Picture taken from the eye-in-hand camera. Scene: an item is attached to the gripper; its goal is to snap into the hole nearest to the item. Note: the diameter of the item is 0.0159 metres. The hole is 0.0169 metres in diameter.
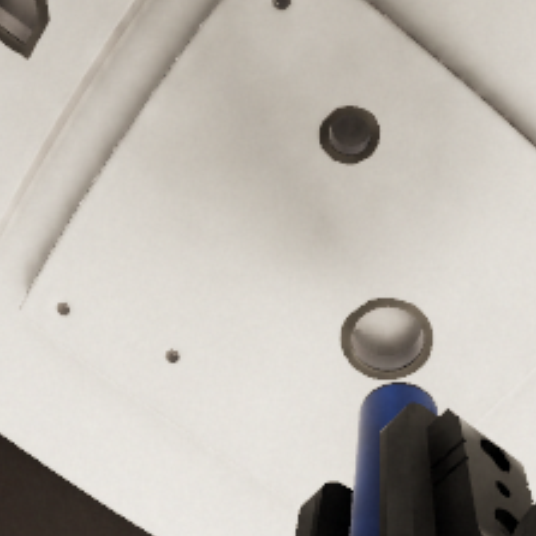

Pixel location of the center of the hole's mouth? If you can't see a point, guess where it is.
(387, 340)
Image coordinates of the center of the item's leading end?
(398, 414)
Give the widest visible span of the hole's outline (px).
73
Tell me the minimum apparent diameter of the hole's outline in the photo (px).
63
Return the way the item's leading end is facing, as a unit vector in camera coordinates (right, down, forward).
[0.05, -0.44, 0.90]
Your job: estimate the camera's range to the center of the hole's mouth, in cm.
16.4 cm
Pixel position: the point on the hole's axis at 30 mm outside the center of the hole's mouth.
(389, 409)
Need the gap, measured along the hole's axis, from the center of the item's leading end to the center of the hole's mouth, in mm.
28
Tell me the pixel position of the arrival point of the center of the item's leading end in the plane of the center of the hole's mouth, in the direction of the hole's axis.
(395, 348)
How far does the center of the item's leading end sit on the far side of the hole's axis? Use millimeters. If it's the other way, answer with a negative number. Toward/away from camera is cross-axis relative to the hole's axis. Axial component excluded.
2
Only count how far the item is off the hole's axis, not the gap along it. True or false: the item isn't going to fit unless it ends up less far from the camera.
True
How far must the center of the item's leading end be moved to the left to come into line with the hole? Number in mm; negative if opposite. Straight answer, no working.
2
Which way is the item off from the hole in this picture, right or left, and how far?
Right, 2 mm
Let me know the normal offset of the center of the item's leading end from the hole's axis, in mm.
3
